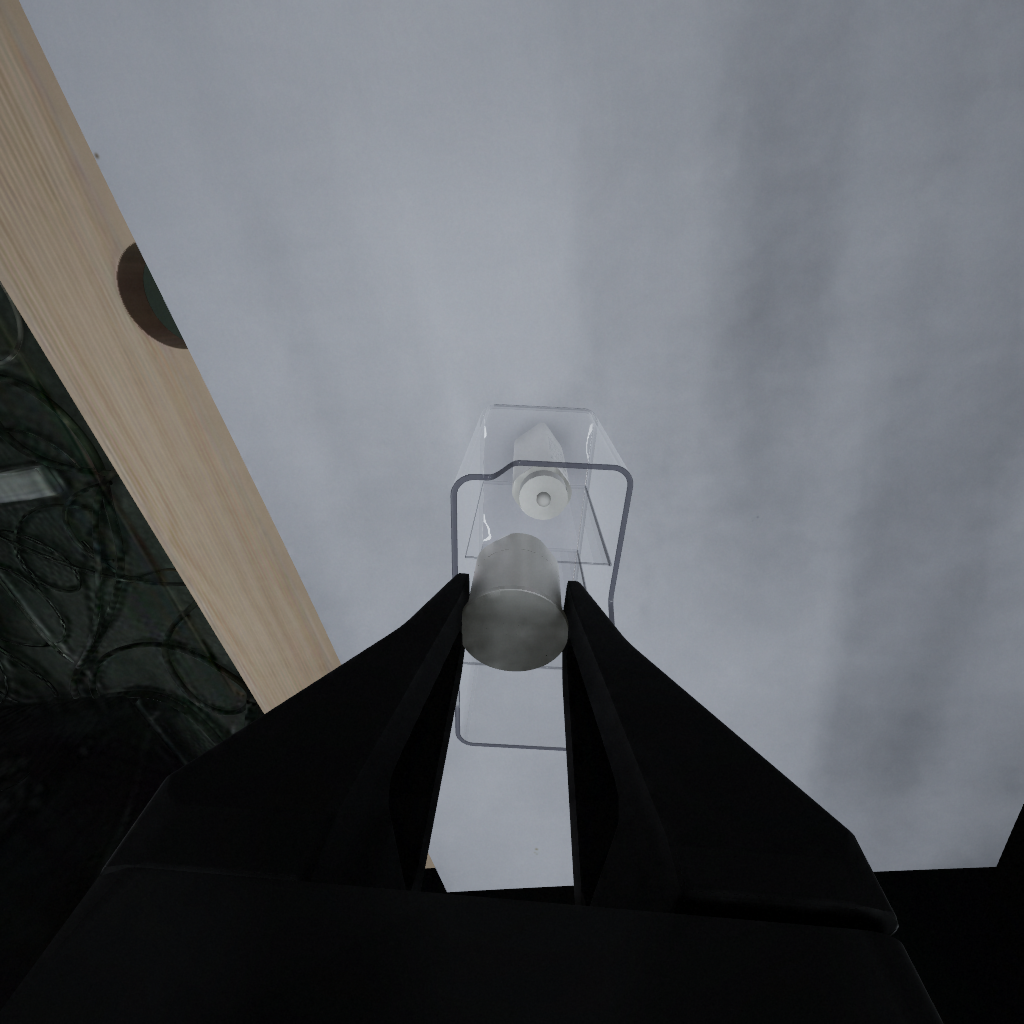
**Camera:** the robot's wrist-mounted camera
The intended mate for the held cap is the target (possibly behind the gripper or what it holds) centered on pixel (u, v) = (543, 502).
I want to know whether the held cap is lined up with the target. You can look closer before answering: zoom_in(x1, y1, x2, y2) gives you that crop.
zoom_in(400, 410, 640, 650)
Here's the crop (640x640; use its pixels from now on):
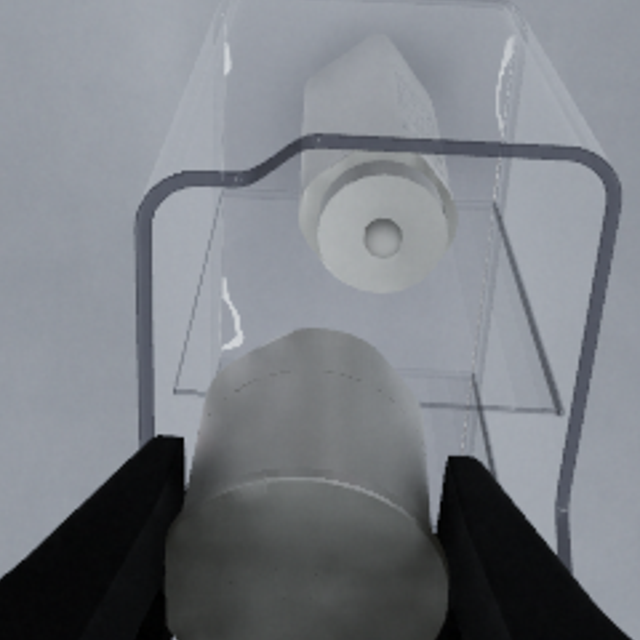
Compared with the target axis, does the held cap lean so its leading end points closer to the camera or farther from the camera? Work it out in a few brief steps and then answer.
If it were straight, the held cap would be seen about 34° from end-on
It's seen about 37° from end-on
Its tail end leans 37 - 34 = 3° farther from the camera, so its leading end points closer to the camera
Final answer: closer
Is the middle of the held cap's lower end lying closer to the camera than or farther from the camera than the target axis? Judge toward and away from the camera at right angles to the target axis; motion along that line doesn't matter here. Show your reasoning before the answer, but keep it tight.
Leading end at (313, 421), target at (383, 246)
Gap along the axis ≈ 46.2 mm
Pushed straight on, it lands at (319, 243)
Its miss has a component of 4.3 px closer to the camera
Scale that way ≈ 6.27 px/mm
Offset = 4.3 / 6.27 = 0.7 mm
Final answer: closer
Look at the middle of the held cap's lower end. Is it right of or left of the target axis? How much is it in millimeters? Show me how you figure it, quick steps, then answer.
Leading end at (313, 421), target at (383, 246)
Gap along the axis ≈ 46.2 mm
Pushed straight on, it lands at (319, 243)
Its miss has a component of 63.4 px left
Scale that way ≈ 6.93 px/mm
Offset = 63.4 / 6.93 = 9.1 mm
Final answer: 9.1 mm left
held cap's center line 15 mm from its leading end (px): (307, 512)
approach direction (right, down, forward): [0.03, -0.44, 0.90]
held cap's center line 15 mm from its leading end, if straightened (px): (309, 506)
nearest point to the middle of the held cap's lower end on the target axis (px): (396, 425)
